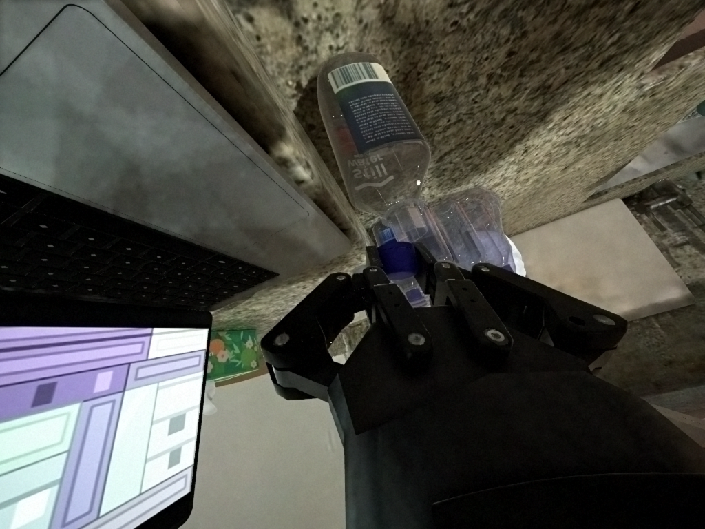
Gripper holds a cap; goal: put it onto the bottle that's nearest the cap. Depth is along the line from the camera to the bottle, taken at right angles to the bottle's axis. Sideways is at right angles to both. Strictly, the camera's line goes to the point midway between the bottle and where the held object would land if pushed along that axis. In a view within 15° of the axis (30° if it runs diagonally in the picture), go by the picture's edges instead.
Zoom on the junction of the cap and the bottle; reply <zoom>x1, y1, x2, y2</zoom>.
<zoom>340, 220, 460, 340</zoom>
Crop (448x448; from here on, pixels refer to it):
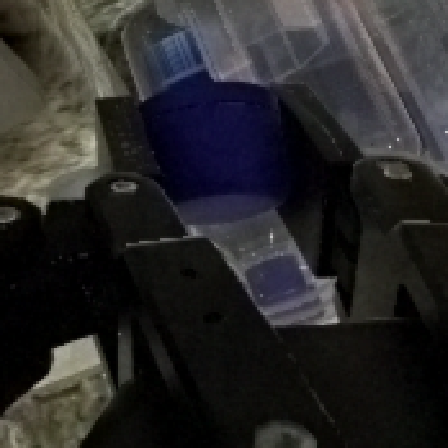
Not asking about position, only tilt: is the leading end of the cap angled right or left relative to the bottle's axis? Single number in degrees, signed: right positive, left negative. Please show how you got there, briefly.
Leading end at [202, 111]
20 mm back along its center line: [215, 207]
If it were straight, that would be at [238, 202]
The difference has a component of 23.5 px left
At about 5.35 px/mm, that's 23.5 / 5.35 = 4.4 mm
Its rear end leans asin(4.4 / 20) = 13° that way, so its leading end points right
Answer: 13
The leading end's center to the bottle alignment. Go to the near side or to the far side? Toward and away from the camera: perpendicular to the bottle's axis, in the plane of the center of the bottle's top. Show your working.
Leading end at [202, 111], bottle at [270, 59]
Gap along the axis ≈ 3.2 mm
Pushed straight on, it lands at [196, 97]
Its miss has a component of 6.9 px to the far side
Scale that way ≈ 1.99 px/mm
Offset = 6.9 / 1.99 = 3.5 mm
Answer: Near side
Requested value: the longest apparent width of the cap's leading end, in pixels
151 px
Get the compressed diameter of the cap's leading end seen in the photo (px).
53 px
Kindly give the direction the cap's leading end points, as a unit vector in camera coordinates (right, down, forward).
[-0.06, -0.95, 0.32]
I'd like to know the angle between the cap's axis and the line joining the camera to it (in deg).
69°
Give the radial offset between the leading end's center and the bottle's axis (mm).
16.0 mm
